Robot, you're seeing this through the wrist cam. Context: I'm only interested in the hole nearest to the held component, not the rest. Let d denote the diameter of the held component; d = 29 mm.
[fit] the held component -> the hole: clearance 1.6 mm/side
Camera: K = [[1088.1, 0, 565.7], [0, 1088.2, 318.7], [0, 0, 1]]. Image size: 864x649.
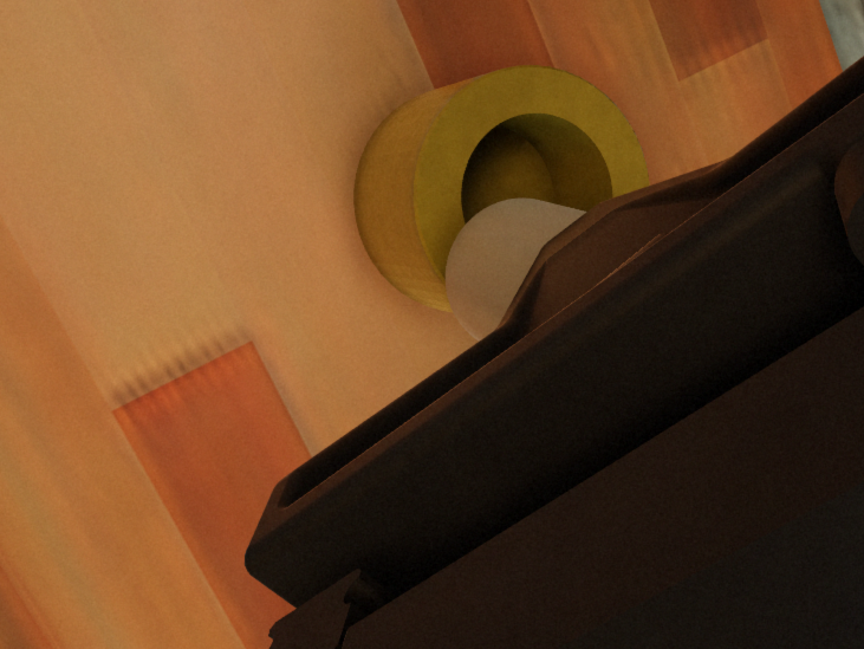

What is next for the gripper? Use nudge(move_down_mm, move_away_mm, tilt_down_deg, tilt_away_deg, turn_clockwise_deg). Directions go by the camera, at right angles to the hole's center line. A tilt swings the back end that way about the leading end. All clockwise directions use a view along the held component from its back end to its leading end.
nudge(-14.8, 5.4, -6, 6, 0)
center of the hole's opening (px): (539, 197)
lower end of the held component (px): (520, 275)
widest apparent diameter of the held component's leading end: 155 px
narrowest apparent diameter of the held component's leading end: 145 px
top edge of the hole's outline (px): (542, 113)
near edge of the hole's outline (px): (461, 193)
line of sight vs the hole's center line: 25 deg
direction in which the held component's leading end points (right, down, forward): [-0.34, -0.18, 0.92]
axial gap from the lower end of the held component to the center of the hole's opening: 4.3 mm
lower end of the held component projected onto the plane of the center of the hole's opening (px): (511, 274)
